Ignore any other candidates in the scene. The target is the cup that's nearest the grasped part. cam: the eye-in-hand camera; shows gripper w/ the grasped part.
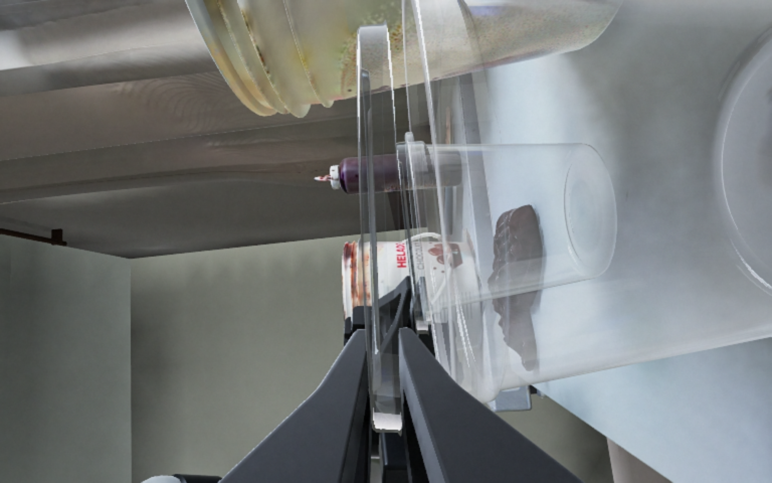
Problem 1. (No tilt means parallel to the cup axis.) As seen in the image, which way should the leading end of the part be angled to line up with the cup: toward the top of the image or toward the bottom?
top

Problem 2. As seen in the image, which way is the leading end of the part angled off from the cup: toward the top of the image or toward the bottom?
bottom

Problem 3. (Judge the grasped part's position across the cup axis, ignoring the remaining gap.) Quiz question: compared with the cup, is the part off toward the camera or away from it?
Away from it

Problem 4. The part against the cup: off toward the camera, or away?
away

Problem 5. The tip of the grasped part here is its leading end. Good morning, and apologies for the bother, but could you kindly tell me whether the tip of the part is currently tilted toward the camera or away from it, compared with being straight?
Away

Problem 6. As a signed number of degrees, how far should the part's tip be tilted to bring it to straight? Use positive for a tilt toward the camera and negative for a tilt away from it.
+3.5°
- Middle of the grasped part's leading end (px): [390, 230]
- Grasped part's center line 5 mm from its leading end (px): [375, 230]
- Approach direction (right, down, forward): [0.99, -0.11, -0.04]
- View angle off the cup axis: 87.4°
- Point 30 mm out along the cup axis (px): [319, 217]
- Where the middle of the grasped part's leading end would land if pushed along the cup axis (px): [422, 226]
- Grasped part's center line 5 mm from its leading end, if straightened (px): [375, 231]
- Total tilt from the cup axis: 5.4°
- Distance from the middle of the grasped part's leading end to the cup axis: 23 mm
